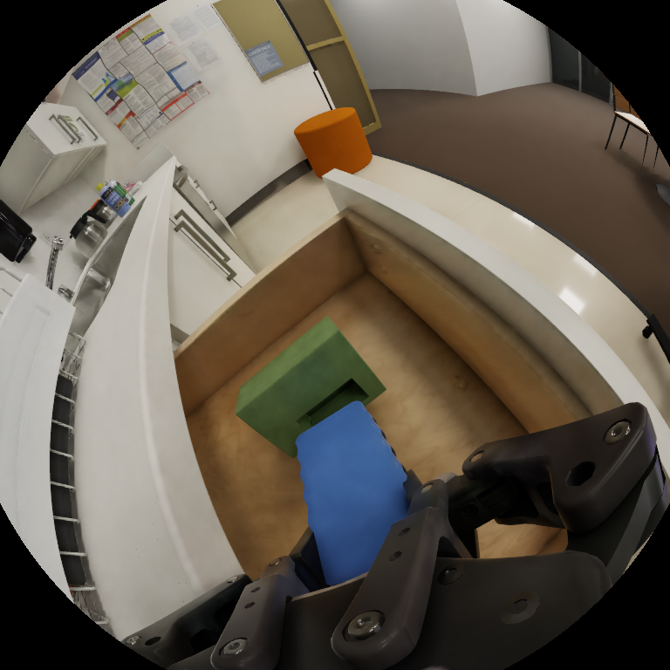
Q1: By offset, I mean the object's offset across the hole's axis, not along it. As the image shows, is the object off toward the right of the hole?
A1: No
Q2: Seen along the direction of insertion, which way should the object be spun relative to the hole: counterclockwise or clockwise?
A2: It should be spun counterclockwise.
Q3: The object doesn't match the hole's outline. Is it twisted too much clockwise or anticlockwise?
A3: clockwise
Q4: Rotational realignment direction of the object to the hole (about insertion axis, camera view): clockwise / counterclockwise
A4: counterclockwise
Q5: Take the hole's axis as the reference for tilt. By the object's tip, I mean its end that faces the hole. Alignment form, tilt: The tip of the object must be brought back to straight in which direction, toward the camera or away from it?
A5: The tip must be brought back 2° toward the camera.
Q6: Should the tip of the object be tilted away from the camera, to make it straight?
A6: No
